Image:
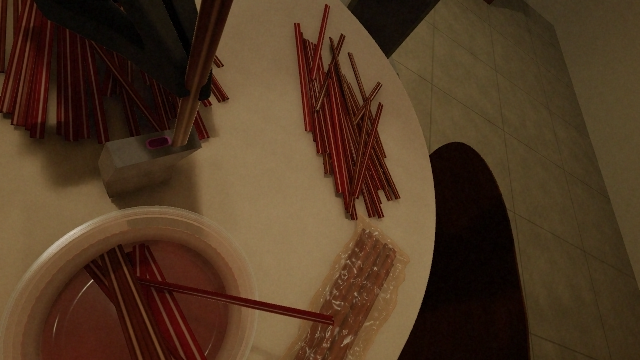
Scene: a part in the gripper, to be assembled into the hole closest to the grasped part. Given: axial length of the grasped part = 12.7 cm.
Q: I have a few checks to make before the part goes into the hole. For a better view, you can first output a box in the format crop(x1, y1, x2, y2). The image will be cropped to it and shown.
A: crop(120, 80, 220, 180)
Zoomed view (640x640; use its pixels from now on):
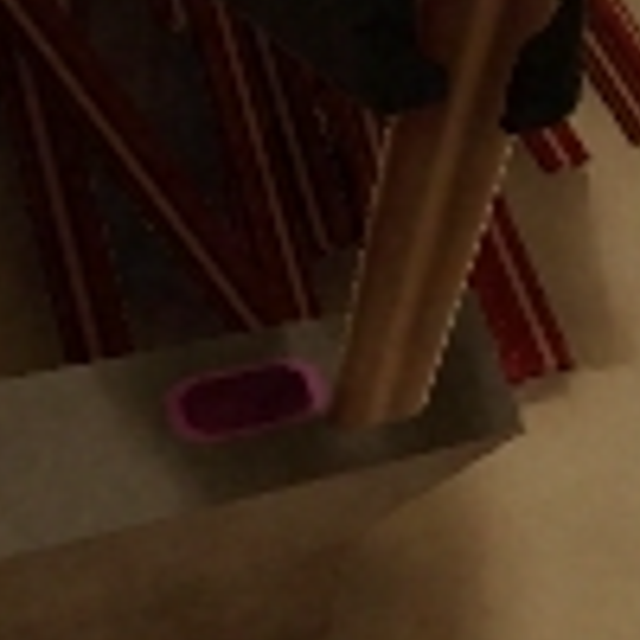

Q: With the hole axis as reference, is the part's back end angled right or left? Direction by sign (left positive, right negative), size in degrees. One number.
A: 9

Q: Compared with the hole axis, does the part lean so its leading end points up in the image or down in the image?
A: down

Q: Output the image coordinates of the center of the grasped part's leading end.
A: [376, 412]

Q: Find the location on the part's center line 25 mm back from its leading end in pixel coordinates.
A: [415, 268]

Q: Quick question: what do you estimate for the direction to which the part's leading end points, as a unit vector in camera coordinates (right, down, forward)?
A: [-0.47, 0.22, 0.85]

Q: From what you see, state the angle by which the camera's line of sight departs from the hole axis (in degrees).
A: 16

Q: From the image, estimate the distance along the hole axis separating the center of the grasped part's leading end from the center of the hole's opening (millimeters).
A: 3.7

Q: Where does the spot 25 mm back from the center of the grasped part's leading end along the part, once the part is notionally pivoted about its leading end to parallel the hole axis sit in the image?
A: [491, 324]

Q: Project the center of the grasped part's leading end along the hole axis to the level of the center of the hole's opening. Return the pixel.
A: [361, 423]

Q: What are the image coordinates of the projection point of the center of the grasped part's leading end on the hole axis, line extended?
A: [259, 387]
